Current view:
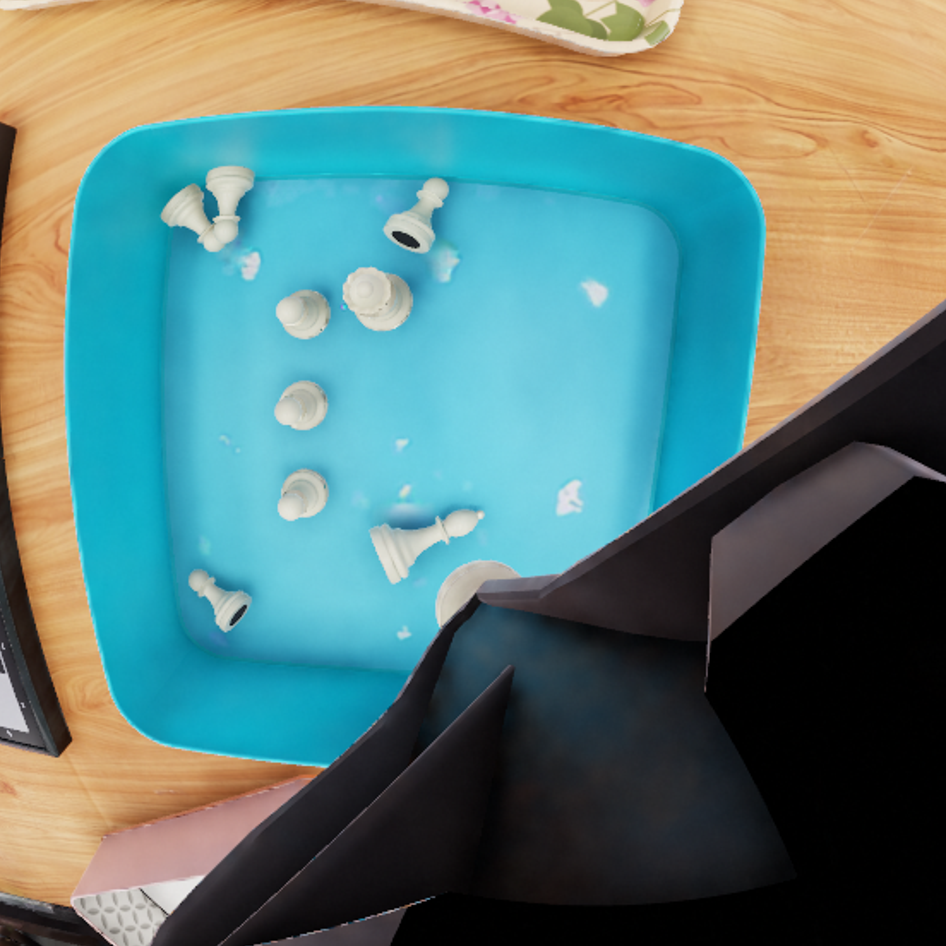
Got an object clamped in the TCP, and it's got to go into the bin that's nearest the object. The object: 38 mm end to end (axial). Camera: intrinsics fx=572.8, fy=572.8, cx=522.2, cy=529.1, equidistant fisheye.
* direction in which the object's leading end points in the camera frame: [-0.29, -0.15, 0.95]

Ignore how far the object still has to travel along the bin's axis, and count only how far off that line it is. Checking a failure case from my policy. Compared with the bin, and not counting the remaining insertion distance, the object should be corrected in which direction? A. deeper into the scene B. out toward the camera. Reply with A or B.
B

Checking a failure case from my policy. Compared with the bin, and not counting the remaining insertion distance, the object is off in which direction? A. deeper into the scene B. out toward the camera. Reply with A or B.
A

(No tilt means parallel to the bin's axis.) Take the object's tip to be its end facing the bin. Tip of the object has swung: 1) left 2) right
1
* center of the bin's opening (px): [381, 475]
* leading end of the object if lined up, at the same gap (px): [366, 501]

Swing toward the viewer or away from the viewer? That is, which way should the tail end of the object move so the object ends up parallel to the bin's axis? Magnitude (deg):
10° away
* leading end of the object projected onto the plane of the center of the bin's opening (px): [477, 564]
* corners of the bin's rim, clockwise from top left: [88, 140], [764, 169], [667, 766], [123, 737]
